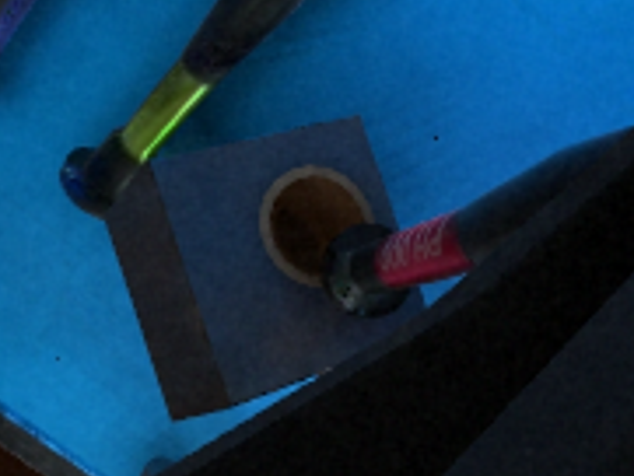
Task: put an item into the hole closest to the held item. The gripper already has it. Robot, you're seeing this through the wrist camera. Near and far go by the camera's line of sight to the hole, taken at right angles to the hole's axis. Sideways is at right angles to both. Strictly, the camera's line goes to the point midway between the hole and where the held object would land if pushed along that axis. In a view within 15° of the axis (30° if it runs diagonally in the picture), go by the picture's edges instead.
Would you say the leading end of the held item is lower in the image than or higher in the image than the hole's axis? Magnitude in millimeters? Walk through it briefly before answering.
Leading end at [360, 273], hole at [319, 226]
Gap along the axis ≈ 3.6 mm
Pushed straight in, it lands at [351, 277]
Its miss has a component of 60.3 px toward the bottom of the picture
Scale that way ≈ 6.19 px/mm
Offset = 60.3 / 6.19 = 9.7 mm
Final answer: 9.7 mm lower
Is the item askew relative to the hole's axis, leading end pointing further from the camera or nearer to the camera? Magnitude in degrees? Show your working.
If it were straight, the item would be seen about 27° from end-on
It's seen about 22° from end-on
Its tail end leans 27 - 22 = 5° nearer to the camera, so its leading end points further from the camera
Final answer: 5° further
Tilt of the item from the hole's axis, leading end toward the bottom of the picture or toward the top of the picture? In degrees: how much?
3° up
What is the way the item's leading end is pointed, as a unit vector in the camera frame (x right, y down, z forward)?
[-0.44, 0.15, 0.89]
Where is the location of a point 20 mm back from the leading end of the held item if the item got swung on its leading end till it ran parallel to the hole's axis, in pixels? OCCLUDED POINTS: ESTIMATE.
[418, 246]
